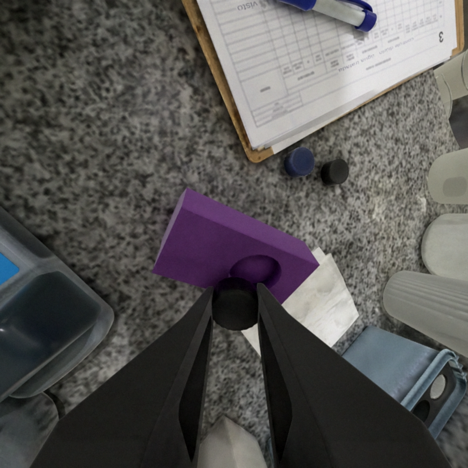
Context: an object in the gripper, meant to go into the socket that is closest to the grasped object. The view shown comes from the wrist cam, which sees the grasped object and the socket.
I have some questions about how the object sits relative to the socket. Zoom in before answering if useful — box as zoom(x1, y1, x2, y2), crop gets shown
zoom(130, 200, 300, 370)
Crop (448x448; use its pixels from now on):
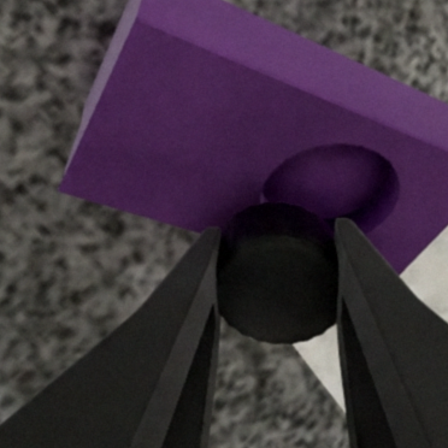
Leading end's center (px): (277, 252)
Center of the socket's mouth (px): (330, 197)
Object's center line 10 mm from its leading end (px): (277, 284)
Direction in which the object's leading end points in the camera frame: [0.00, -0.34, 0.94]

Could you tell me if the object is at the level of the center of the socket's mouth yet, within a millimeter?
No
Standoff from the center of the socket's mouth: 8 mm
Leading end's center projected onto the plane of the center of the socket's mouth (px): (273, 225)
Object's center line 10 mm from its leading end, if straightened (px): (282, 293)

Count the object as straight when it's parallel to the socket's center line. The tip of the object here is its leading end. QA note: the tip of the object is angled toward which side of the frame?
Right

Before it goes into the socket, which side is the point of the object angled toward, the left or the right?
It's angled toward the right.

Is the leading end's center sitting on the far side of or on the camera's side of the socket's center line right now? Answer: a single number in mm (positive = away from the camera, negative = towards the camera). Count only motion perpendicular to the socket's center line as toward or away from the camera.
5

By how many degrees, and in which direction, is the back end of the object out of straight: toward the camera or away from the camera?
14°, toward the camera

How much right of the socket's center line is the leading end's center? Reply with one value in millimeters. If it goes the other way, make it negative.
-14

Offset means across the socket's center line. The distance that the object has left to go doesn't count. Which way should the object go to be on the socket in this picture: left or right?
right
